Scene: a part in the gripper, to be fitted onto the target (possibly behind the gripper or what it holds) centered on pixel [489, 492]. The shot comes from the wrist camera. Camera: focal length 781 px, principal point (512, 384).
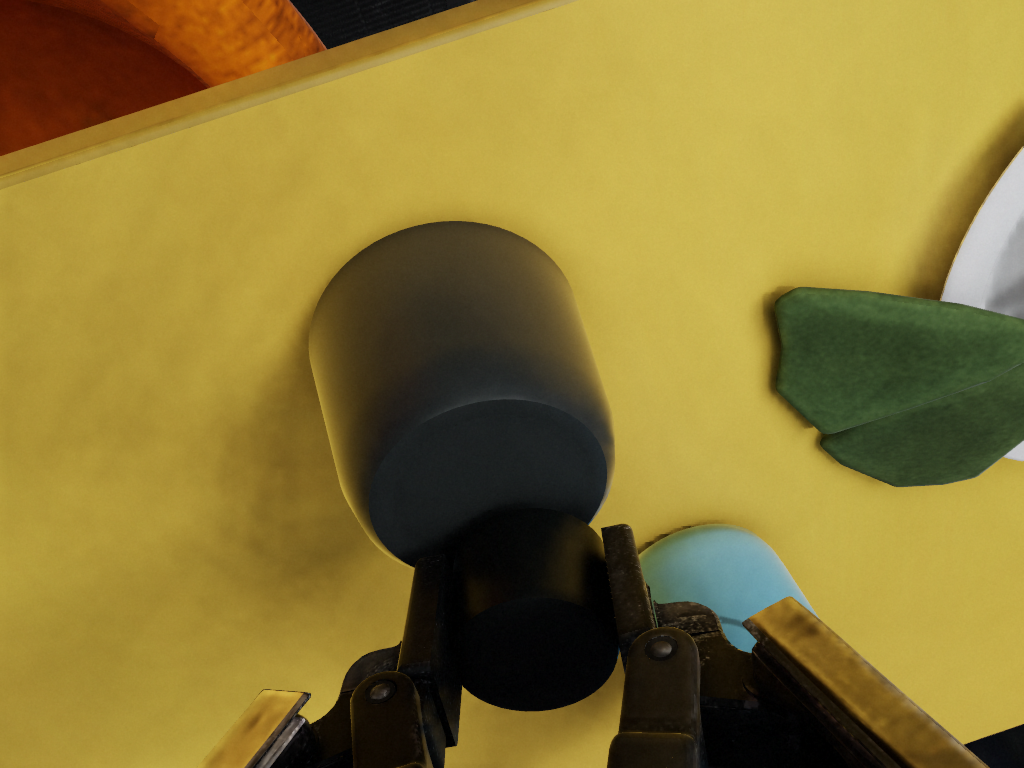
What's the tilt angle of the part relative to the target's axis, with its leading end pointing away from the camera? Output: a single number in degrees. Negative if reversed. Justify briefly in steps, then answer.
Leading end at (531, 567)
20 mm back along its center line: (535, 632)
If it were straight, that would be at (550, 634)
The difference has a component of 5.1 px closer to the camera
At about 2.84 px/mm, that's 5.1 / 2.84 = 1.8 mm
Its back end leans asin(1.8 / 20) = 5° that way, so its leading end points farther from the camera
Answer: 5
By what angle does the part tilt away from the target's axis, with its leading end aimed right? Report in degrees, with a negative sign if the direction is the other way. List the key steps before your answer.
Leading end at (531, 567)
20 mm back along its center line: (535, 632)
If it were straight, that would be at (550, 634)
The difference has a component of 14.5 px left
At about 4.55 px/mm, that's 14.5 / 4.55 = 3.2 mm
Its back end leans asin(3.2 / 20) = 9° that way, so its leading end points right
Answer: 9
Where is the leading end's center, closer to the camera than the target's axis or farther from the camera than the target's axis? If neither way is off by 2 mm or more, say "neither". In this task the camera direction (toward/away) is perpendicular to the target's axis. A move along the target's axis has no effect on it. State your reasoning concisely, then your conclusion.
Leading end at (531, 567), target at (489, 492)
Gap along the axis ≈ 6.3 mm
Pushed straight on, it lands at (525, 548)
Its miss has a component of 64.3 px farther from the camera
Scale that way ≈ 2.97 px/mm
Offset = 64.3 / 2.97 = 21.6 mm
Answer: Farther
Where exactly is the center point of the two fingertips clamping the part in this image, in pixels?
(527, 570)
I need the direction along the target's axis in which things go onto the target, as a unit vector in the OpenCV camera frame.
[-0.20, -0.55, 0.81]
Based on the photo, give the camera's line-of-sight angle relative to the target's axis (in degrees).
43
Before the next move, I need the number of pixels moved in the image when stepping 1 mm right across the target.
4.3
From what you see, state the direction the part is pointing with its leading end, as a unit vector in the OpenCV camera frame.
[-0.02, -0.51, 0.86]
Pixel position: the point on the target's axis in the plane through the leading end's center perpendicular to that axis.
(494, 510)
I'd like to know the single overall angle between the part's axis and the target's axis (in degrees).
11
